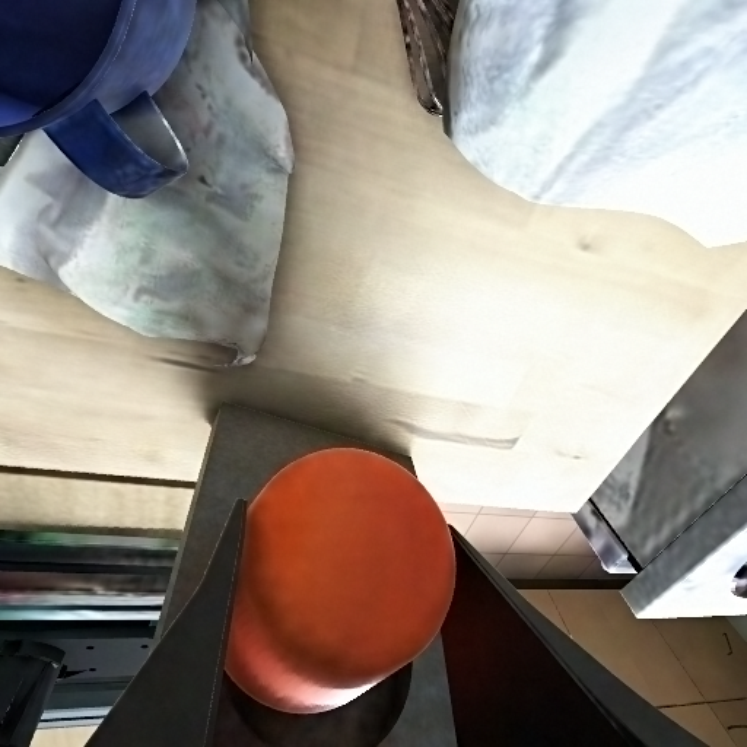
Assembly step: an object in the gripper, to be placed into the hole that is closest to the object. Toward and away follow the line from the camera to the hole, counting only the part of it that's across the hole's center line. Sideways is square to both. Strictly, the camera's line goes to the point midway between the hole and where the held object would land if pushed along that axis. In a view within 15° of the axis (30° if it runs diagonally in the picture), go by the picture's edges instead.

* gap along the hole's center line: 11.4 mm
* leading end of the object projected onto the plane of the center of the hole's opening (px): (301, 599)
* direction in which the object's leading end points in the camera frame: [-0.33, 0.66, 0.67]
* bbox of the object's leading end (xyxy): [205, 490, 404, 713]

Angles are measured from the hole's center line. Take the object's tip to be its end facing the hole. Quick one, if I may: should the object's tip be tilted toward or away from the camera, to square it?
Toward

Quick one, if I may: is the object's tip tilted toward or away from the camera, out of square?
Away
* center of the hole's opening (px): (322, 625)
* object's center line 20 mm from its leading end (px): (327, 564)

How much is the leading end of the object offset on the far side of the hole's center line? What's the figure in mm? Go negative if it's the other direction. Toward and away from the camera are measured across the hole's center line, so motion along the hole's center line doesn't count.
0.8

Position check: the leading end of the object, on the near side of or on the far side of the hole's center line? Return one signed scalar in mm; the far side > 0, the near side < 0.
0.8
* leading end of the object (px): (313, 583)
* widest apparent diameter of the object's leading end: 223 px
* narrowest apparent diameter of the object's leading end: 199 px
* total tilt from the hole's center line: 17.1°
